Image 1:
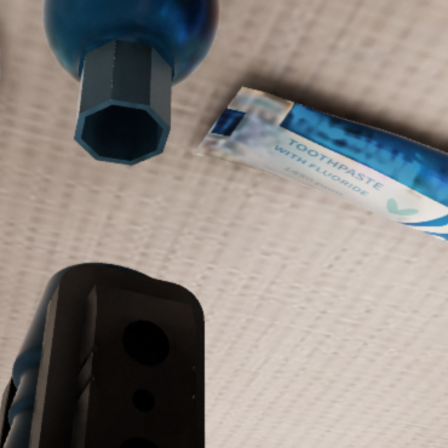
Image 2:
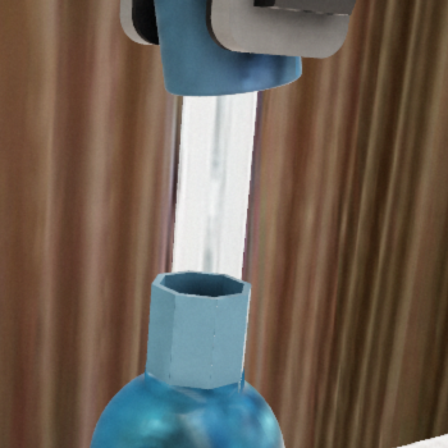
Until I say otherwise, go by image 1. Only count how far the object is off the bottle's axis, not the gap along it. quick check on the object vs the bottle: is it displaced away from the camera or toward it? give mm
away from the camera, 2.2 mm
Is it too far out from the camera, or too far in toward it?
Too far out from the camera, 2.2 mm.
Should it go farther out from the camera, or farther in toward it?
Farther in toward the camera, 2.2 mm.
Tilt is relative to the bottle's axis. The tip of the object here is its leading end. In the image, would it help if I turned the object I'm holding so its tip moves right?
No
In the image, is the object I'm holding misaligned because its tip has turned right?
Yes
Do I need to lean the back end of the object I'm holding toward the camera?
No.
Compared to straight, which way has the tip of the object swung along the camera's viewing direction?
Away from the camera
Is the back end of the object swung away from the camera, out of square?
No
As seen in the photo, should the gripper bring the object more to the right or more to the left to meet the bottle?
It should bring it more to the left.
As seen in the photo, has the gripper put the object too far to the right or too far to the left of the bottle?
It has put it too far to the right.
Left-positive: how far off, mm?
-1.5 mm
